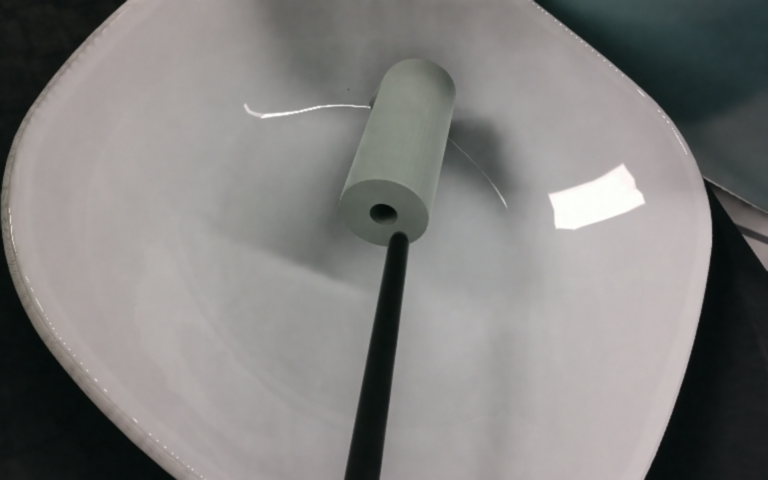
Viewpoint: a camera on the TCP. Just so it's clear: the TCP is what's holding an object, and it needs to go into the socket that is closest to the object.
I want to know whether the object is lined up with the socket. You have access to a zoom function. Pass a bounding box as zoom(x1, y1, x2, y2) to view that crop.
zoom(280, 180, 460, 360)
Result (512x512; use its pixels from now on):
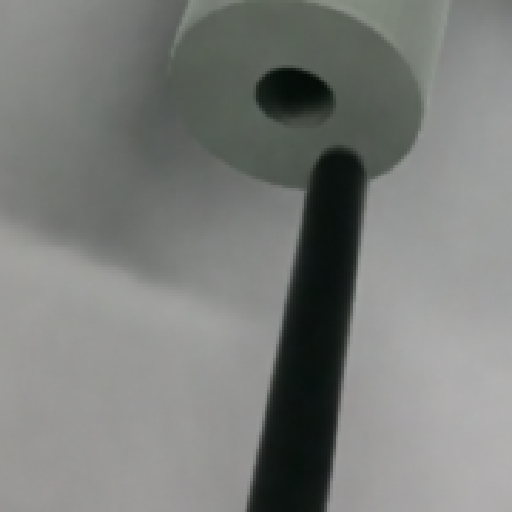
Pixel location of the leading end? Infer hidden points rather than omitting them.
x=342, y=158
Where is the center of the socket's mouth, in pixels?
x=294, y=98
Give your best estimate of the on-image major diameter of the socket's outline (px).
81 px
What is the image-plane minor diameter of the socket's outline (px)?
58 px
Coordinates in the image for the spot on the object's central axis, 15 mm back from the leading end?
x=313, y=338
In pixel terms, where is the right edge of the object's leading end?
x=369, y=164
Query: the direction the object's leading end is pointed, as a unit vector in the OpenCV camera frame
[0.13, -0.69, 0.71]
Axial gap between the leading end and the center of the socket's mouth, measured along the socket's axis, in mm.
2.8 mm
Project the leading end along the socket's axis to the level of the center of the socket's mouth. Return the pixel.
x=349, y=128
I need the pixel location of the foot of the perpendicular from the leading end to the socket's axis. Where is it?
x=286, y=128
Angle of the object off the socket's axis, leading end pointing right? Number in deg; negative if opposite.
-4
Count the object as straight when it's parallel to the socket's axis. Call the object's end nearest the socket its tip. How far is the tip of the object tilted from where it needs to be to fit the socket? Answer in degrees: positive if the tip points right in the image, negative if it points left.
-4°
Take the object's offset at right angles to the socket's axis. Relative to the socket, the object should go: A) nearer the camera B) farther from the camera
A
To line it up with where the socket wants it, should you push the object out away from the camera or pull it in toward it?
Pull in
